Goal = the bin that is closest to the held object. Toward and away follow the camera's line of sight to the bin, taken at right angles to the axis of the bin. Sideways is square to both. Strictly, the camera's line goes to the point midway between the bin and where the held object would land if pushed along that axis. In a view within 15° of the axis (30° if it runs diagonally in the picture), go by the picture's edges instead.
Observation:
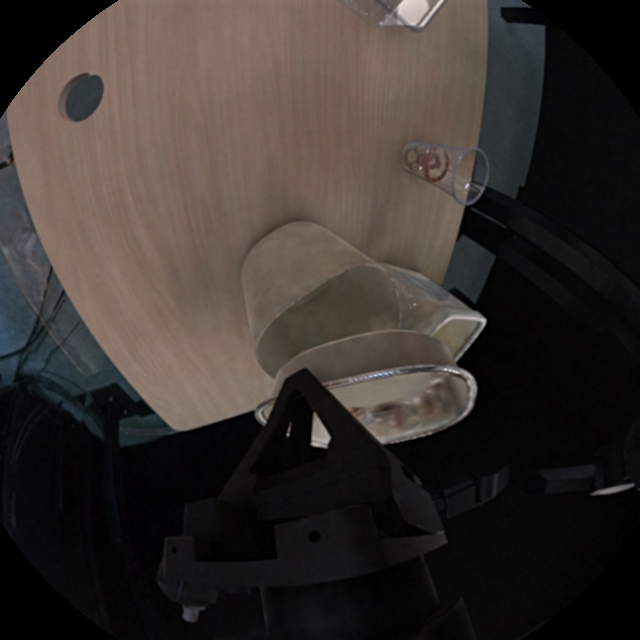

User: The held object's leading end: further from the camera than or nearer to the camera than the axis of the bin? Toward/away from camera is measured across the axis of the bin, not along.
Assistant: nearer

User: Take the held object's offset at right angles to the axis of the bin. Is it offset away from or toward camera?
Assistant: Toward

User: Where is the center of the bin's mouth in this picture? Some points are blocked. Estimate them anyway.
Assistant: (338, 339)

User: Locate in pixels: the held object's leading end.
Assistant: (369, 380)

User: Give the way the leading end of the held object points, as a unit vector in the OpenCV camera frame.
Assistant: [-0.01, -0.76, 0.65]

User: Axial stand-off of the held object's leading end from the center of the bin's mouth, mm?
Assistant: 58 mm

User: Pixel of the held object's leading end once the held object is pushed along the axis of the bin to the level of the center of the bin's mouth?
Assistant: (335, 331)

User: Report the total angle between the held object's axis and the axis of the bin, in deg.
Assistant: 25

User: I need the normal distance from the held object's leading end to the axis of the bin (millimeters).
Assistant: 13
